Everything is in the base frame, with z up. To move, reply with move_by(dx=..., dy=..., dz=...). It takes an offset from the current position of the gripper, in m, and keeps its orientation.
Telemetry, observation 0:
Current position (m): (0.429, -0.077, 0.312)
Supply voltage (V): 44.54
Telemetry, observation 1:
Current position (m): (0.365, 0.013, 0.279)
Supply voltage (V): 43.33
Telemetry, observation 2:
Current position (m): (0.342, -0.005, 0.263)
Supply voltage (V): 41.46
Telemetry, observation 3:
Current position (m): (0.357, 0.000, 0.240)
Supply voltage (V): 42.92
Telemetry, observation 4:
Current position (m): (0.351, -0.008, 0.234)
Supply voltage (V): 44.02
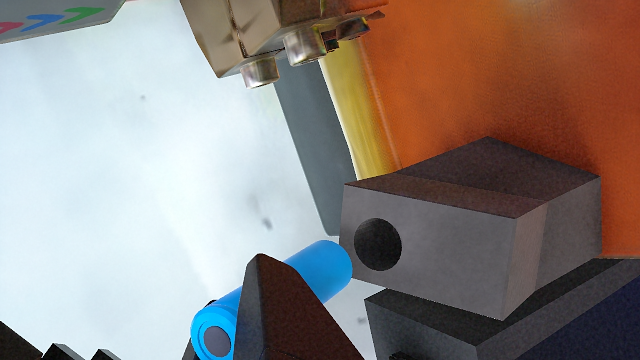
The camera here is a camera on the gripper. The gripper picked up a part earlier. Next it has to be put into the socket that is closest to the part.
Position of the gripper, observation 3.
(0.357, 0.000, 0.240)

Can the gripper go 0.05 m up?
move_by(dx=0.000, dy=0.000, dz=0.050)
